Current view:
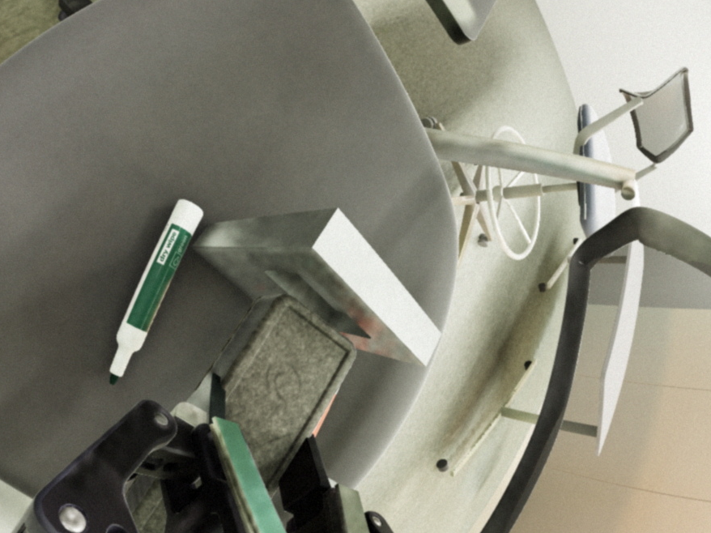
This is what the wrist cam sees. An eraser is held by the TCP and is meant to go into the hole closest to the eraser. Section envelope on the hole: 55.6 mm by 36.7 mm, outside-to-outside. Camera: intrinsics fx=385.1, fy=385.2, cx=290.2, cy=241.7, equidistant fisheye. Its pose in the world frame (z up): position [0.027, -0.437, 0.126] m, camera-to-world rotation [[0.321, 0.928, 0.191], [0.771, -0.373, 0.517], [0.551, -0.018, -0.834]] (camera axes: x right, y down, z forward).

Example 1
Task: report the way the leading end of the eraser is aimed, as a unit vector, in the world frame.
[-0.47, 0.88, -0.04]
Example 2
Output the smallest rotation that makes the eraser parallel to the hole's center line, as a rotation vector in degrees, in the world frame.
[2, 1, 0]
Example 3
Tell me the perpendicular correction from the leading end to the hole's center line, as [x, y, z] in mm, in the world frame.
[0.9, 0.5, -1.2]
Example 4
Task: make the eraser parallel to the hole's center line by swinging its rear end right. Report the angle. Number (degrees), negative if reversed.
-1
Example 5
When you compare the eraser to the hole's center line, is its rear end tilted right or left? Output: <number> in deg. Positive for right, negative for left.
1
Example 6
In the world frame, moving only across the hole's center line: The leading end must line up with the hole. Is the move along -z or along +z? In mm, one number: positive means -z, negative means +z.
1.2
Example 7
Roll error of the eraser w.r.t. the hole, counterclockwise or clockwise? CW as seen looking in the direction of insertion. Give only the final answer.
counterclockwise
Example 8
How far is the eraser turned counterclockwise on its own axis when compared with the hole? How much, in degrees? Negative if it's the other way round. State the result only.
11
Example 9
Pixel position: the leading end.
(309, 318)
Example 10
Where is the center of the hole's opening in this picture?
(318, 305)
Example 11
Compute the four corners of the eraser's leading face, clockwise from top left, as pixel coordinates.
(261, 293), (289, 290), (359, 344), (324, 340)
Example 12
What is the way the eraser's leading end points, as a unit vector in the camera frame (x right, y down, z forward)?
[0.51, -0.77, 0.39]
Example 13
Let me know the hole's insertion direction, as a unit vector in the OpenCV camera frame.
[0.53, -0.77, 0.36]
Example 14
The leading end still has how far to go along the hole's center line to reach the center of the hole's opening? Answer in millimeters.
8.5 mm
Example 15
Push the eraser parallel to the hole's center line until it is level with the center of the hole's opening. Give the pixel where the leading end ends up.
(318, 304)
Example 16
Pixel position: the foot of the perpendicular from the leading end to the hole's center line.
(309, 319)
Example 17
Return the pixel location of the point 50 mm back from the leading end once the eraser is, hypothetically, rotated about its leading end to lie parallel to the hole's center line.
(252, 406)
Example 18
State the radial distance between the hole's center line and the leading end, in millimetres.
1.5 mm
